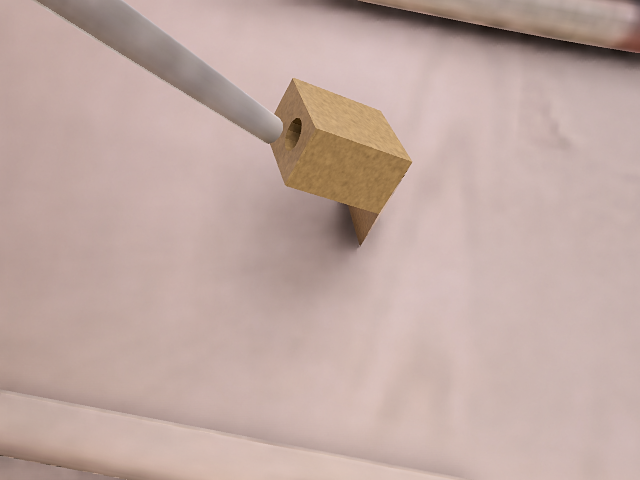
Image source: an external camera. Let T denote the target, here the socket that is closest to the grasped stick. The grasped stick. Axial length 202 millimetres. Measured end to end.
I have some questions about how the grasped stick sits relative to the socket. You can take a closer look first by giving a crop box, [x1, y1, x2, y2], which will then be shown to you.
[160, 40, 360, 240]
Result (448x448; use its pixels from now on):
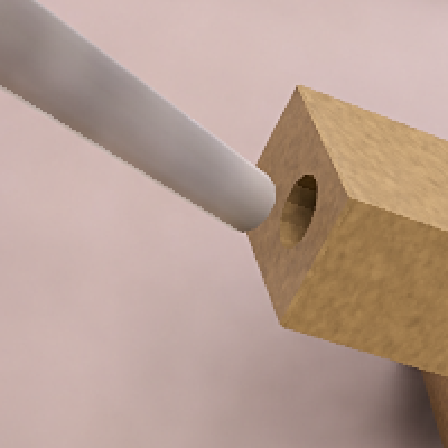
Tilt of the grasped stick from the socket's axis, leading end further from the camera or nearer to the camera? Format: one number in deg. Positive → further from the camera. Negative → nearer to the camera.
23
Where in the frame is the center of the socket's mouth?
[298, 211]
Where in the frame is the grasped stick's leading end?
[249, 202]
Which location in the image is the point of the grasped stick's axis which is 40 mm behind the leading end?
[17, 45]
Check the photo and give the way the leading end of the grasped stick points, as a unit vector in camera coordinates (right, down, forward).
[0.55, 0.29, 0.78]
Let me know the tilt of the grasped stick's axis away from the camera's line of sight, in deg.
46°
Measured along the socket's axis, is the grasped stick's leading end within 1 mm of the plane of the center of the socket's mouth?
No
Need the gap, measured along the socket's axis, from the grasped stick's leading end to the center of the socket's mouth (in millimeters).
6.7 mm
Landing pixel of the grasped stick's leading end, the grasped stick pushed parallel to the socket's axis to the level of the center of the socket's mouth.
[297, 218]
